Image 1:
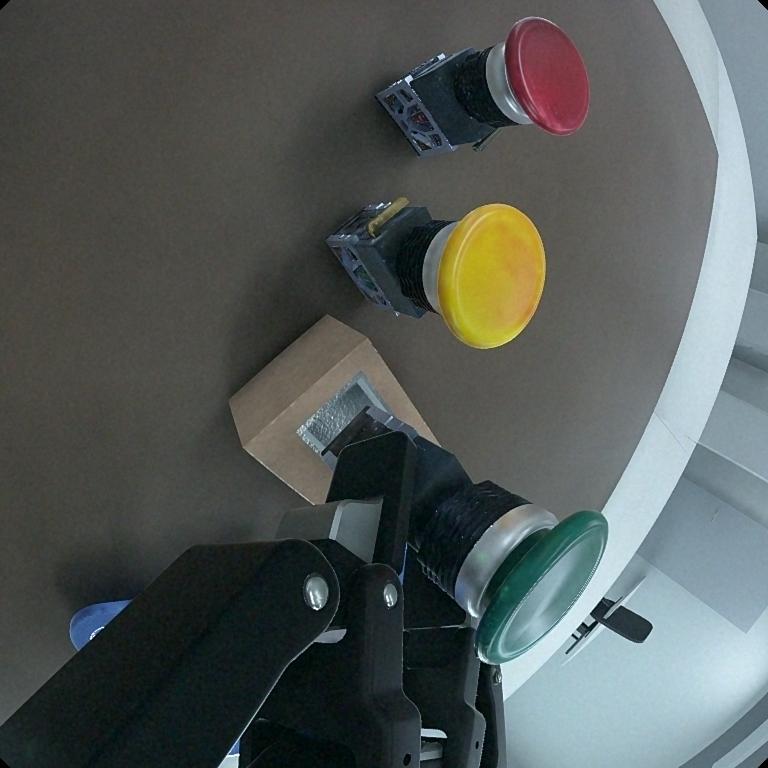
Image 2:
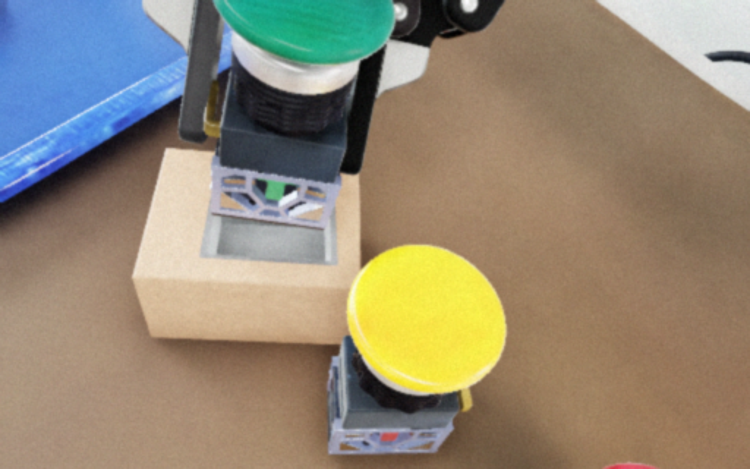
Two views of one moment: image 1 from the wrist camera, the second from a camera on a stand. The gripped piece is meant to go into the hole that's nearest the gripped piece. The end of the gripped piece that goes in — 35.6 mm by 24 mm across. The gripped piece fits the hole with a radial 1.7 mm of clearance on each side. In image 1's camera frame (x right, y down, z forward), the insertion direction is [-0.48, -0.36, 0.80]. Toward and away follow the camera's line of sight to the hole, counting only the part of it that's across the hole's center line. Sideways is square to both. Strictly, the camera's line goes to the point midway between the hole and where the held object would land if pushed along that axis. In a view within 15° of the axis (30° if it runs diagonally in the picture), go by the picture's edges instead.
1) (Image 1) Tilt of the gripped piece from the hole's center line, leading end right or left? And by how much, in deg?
5 degrees left

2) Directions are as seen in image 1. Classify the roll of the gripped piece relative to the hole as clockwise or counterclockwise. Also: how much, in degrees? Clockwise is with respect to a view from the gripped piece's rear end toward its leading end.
1 degree clockwise

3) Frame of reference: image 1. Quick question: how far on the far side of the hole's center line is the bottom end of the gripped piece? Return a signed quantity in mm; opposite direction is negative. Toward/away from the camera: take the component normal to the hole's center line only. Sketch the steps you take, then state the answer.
Image 1: leading end at [371, 459], hole at [360, 437]
Image 2: leading end at [272, 194], hole at [273, 224]
Let g be the gap along the axis, d the offset away from image 1's camera, and s the offset to the right in image 1
s ≈ -2.3 mm
In image 1 it looks 8.3 mm out along the axis: 0.65 g + 0.76 d + 0.01 s = 8.3
In image 2 it looks -0.6 mm across the axis (right is positive): -1.0 d - 0.06 s = -0.6
Solving: g = 11.9 mm, d = 0.7 mm
=> 0.7

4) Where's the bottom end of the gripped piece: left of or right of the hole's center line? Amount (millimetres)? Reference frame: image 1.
2.3 mm left

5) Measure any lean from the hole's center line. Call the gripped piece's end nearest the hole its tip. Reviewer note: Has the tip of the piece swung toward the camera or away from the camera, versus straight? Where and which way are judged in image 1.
The tip has swung 6° away from the camera.
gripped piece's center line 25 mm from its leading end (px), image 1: [412, 493]
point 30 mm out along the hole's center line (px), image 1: [402, 483]
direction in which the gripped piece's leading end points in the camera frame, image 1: [-0.50, -0.23, 0.83]
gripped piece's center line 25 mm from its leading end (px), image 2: [281, 144]
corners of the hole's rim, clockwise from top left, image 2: [218, 188], [331, 197], [330, 261], [206, 254]
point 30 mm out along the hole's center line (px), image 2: [274, 160]
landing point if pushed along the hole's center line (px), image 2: [271, 218]
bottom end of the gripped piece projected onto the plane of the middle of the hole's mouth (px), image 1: [356, 442]
